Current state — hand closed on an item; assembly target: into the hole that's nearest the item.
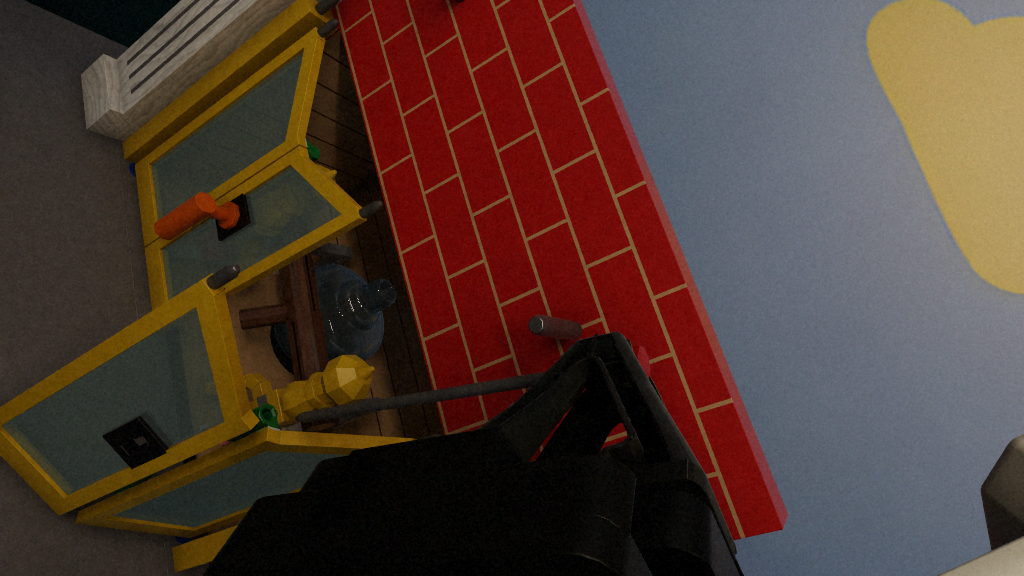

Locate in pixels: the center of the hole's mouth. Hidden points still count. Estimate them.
(268,414)
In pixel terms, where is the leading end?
(296,418)
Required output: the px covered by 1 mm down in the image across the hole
2.5
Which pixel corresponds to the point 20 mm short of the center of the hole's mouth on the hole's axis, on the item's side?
(303,398)
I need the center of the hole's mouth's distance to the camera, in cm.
26.6 cm
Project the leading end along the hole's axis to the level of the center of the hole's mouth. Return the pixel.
(268,430)
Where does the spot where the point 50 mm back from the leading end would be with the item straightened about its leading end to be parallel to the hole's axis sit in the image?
(395,376)
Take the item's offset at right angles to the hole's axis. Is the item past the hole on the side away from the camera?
No
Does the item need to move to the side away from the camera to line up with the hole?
Yes
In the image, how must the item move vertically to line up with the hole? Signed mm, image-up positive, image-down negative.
+5.9 mm
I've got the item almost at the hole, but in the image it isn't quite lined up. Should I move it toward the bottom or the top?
top
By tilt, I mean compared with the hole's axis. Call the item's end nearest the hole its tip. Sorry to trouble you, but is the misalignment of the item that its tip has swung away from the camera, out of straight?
Yes
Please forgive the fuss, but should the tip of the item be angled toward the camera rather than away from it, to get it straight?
Yes
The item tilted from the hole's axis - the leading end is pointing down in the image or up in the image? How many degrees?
up, 10 degrees
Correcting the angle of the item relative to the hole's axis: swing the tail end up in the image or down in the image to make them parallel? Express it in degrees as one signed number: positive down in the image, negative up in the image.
-10
